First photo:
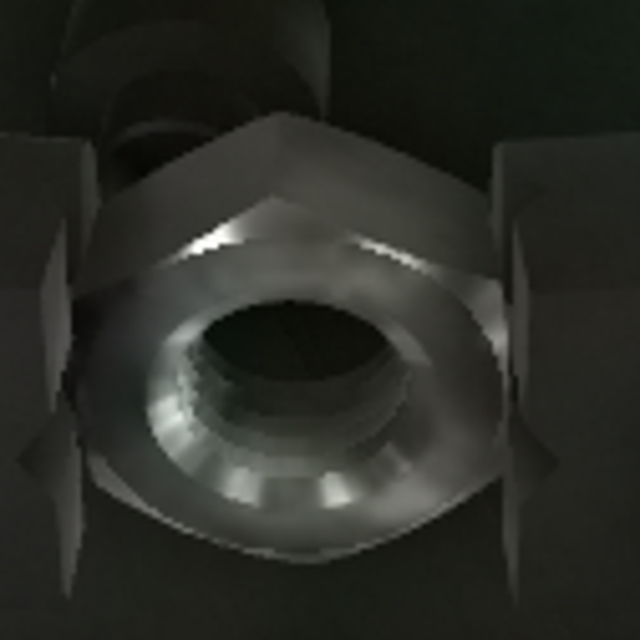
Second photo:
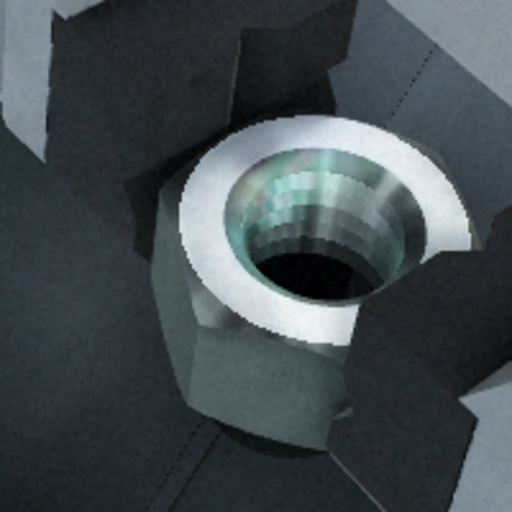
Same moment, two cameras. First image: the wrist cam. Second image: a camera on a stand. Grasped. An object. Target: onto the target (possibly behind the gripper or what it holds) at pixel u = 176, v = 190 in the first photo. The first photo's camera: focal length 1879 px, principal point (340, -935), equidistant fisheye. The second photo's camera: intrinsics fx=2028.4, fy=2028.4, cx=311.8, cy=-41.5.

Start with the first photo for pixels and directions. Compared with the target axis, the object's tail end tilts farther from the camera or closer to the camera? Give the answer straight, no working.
Closer
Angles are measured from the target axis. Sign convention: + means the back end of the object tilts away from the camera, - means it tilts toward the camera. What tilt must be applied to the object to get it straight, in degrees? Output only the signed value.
+8.1
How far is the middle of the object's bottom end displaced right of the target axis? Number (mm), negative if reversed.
6.3
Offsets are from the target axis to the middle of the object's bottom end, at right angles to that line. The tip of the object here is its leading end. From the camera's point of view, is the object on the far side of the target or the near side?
The far side
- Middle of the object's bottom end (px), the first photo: (296, 289)
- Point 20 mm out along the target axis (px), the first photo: (134, 467)
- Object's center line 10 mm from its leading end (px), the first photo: (292, 401)
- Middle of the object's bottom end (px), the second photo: (305, 324)
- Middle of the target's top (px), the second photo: (294, 255)
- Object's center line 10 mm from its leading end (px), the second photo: (325, 226)
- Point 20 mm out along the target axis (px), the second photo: (295, 71)
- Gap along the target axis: 2.7 mm
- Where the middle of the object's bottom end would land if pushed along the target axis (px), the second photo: (305, 345)
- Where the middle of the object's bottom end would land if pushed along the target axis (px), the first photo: (298, 256)
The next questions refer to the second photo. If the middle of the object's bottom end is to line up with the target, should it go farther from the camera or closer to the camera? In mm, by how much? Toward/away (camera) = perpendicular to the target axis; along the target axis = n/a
Farther, 7.2 mm
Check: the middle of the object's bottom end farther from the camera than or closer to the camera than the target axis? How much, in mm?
Closer, 7.2 mm
